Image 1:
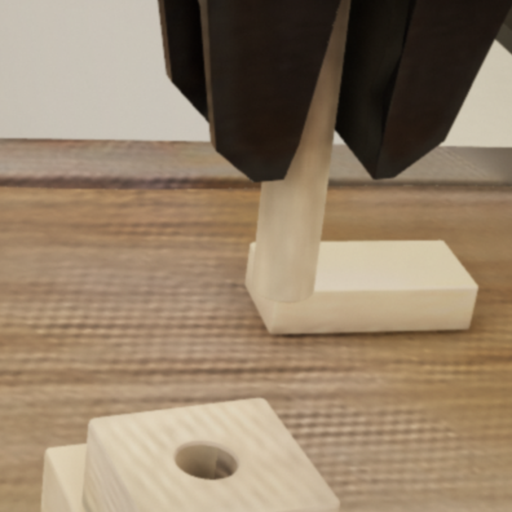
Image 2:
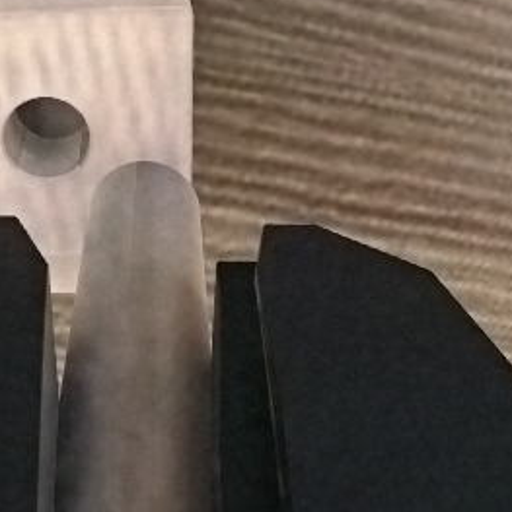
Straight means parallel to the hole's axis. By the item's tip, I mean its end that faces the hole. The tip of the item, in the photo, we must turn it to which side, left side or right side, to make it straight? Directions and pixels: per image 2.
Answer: left

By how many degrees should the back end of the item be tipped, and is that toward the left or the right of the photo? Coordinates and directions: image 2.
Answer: 2°, toward the right.

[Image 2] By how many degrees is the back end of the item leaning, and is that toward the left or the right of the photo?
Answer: 2°, toward the left.

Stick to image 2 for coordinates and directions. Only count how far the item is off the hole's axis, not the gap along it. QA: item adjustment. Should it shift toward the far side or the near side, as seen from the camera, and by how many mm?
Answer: Far side, 5.1 mm

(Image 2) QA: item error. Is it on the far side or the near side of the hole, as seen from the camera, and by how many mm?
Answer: Near side, 5.1 mm

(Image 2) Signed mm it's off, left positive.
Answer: -9.9 mm
